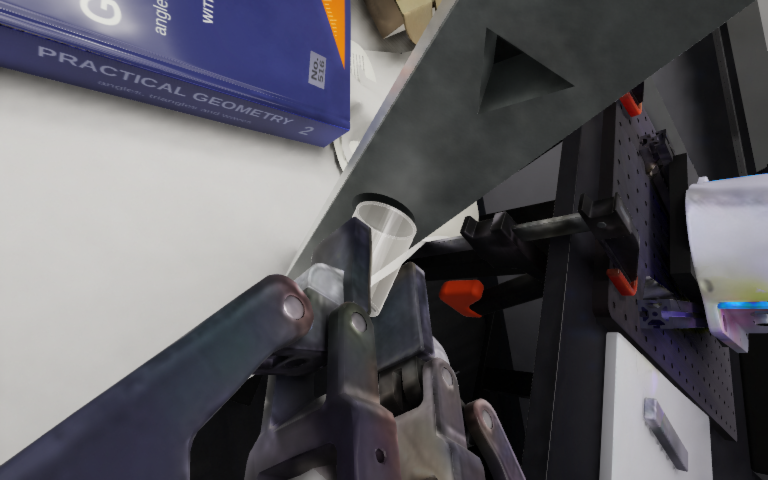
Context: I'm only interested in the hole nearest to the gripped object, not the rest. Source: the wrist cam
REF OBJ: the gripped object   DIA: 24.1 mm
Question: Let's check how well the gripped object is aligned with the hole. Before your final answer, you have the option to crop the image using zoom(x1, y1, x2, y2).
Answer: zoom(330, 140, 460, 270)
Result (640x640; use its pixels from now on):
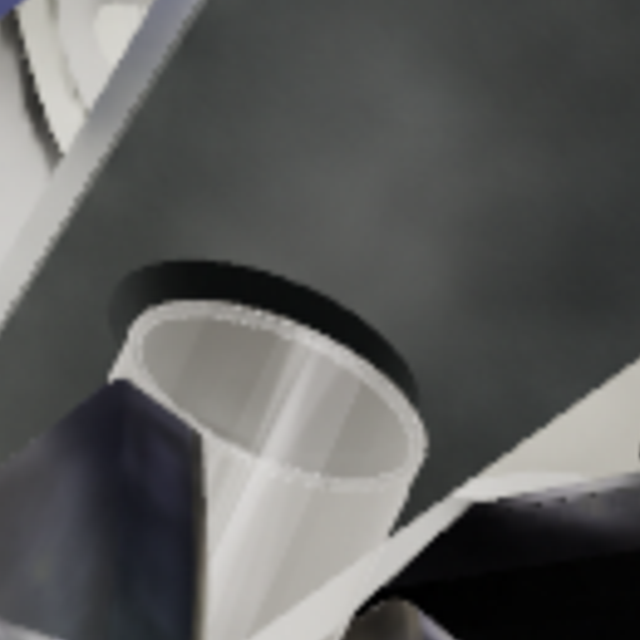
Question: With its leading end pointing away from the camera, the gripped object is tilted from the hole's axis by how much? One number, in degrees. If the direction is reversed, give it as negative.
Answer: -3
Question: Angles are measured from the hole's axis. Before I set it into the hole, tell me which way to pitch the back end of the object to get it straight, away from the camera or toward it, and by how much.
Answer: Toward the camera by 3°
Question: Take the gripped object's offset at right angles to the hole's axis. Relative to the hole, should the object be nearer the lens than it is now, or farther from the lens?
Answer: Farther
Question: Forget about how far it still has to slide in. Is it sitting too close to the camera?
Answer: Yes
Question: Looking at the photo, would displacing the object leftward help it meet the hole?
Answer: Yes
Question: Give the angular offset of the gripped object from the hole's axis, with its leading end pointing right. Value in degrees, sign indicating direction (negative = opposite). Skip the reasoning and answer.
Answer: 3
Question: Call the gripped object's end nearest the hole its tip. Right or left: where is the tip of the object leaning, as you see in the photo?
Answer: right
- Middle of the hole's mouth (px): (261, 363)
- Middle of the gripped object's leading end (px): (276, 395)
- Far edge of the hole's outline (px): (234, 433)
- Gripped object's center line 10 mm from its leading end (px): (226, 507)
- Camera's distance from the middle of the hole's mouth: 15.1 cm
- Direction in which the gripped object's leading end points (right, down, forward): [0.37, -0.84, 0.40]
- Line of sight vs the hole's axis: 60 degrees
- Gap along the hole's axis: 2.9 mm
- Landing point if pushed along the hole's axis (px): (288, 364)
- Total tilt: 4 degrees
